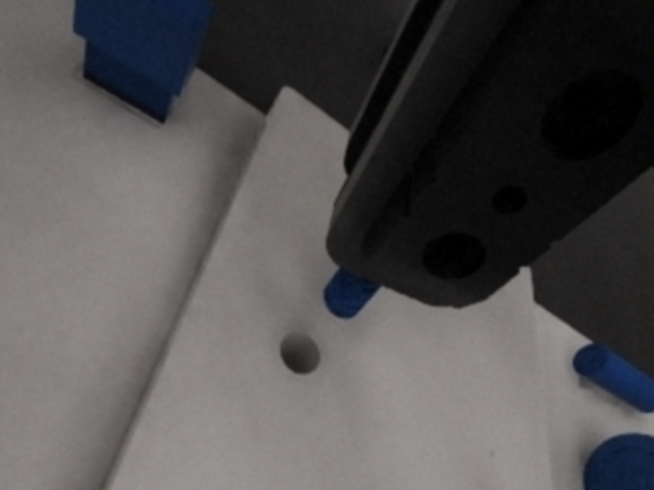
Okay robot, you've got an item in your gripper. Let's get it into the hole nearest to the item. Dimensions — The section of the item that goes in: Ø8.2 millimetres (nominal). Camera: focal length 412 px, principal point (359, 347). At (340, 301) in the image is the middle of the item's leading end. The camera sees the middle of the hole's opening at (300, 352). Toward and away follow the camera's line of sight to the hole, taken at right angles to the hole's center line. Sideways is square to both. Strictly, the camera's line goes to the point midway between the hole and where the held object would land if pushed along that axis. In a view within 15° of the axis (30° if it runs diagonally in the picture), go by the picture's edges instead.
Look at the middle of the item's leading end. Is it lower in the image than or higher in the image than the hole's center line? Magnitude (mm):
Higher, 3.1 mm
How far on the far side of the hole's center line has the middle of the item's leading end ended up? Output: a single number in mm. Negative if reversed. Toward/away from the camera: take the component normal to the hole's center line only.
9.0
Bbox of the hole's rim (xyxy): [280, 332, 320, 373]
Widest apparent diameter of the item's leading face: 41 px
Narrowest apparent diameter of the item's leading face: 31 px
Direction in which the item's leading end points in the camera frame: [-0.42, 0.42, 0.80]
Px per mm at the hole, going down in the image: 5.0
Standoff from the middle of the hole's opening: 8.9 mm
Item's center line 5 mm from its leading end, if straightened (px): (354, 290)
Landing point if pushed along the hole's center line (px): (318, 319)
